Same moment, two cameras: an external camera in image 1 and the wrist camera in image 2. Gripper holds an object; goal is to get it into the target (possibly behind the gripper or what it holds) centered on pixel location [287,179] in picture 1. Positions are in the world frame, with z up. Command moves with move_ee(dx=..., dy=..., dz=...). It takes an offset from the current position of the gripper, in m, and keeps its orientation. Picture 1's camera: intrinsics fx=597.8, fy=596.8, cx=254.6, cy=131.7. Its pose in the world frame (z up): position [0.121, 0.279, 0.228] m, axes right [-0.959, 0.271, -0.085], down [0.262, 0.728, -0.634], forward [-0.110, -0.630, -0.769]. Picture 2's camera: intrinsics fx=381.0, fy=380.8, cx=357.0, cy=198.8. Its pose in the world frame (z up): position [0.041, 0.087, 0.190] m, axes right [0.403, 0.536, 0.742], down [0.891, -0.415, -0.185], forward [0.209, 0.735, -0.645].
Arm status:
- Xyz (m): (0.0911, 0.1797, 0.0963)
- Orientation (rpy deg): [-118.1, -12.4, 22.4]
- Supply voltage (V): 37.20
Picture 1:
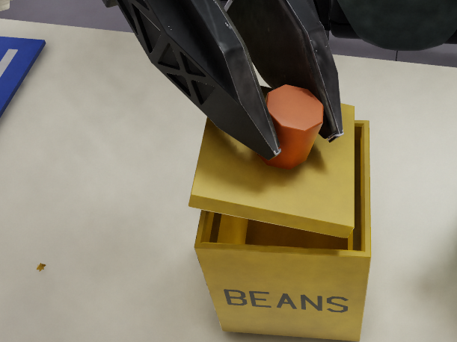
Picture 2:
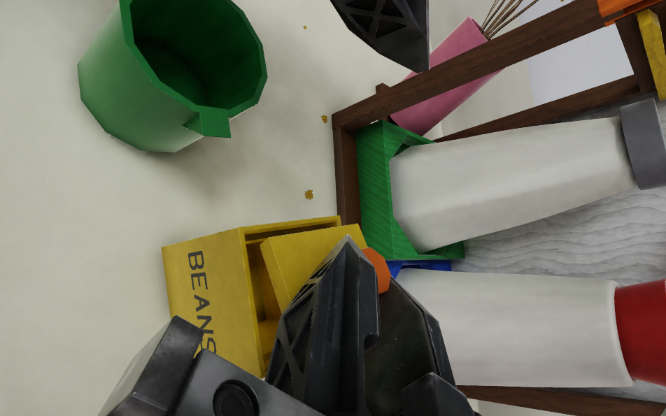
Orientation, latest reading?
[-118.1, -12.4, 22.4]

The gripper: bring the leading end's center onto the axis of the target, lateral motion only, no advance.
move_ee(dx=-0.0035, dy=0.0007, dz=0.0000)

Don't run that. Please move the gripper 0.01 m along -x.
move_ee(dx=-0.0100, dy=0.0000, dz=0.0000)
